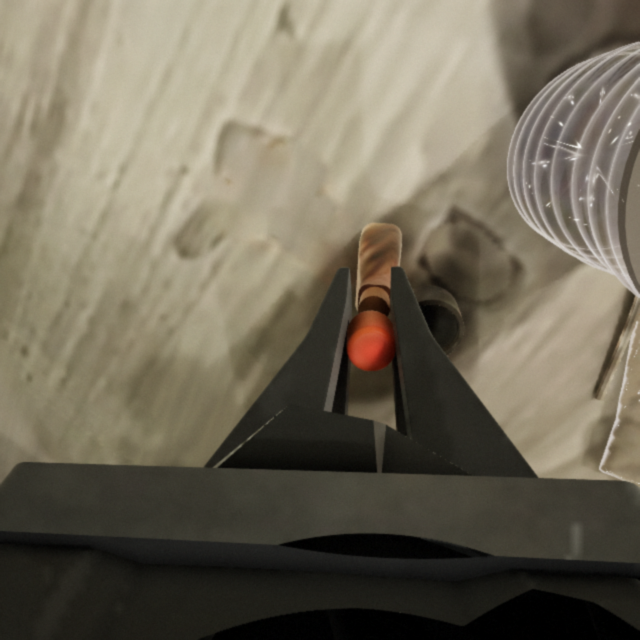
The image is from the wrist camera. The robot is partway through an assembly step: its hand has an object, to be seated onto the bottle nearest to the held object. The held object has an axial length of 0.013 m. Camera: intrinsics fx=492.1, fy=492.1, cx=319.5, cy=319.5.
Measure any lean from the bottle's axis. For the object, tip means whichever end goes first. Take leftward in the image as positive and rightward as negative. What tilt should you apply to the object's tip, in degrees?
-2.9°

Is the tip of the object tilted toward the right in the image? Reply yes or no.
no

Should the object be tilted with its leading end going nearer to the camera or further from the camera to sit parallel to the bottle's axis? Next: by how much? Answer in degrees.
nearer, 2.0 deg
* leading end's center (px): [370, 331]
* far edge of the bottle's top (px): [371, 325]
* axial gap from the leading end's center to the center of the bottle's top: 17 mm
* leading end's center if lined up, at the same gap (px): [370, 331]
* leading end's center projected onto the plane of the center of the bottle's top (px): [373, 310]
